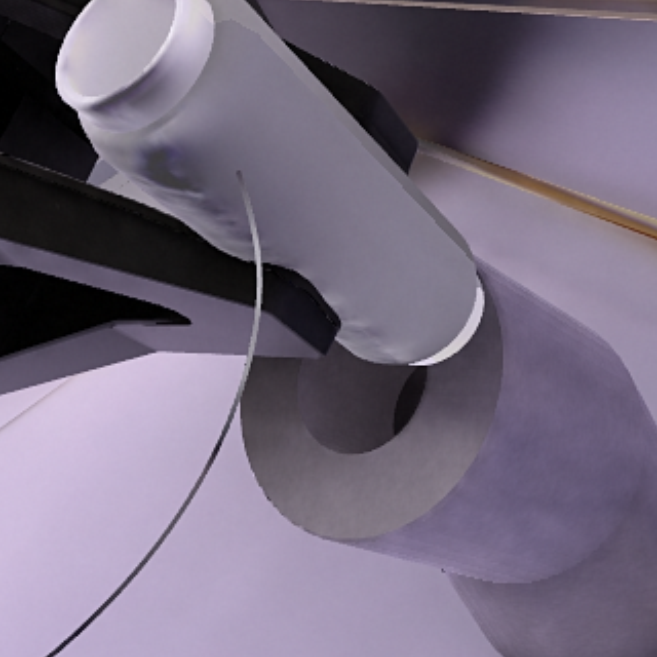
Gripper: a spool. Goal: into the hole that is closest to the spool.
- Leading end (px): [427, 310]
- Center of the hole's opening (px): [359, 375]
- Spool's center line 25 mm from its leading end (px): [321, 213]
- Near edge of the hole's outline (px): [418, 406]
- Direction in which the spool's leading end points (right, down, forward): [0.57, 0.45, 0.69]
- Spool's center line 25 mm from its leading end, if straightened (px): [297, 239]
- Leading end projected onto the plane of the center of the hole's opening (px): [441, 317]
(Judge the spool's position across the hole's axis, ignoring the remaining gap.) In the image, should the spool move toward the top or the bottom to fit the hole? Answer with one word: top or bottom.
bottom
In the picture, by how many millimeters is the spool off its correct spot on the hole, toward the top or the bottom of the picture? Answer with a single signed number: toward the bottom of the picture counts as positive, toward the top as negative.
-11 mm
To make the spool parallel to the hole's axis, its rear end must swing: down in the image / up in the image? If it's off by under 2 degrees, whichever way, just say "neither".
Down
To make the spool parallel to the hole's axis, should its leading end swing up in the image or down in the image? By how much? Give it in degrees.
8 degrees up
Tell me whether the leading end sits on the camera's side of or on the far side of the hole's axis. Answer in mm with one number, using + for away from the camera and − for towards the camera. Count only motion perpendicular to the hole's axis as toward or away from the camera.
-8
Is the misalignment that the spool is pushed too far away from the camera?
No
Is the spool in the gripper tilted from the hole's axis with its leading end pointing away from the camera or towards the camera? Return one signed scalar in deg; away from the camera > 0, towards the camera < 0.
3
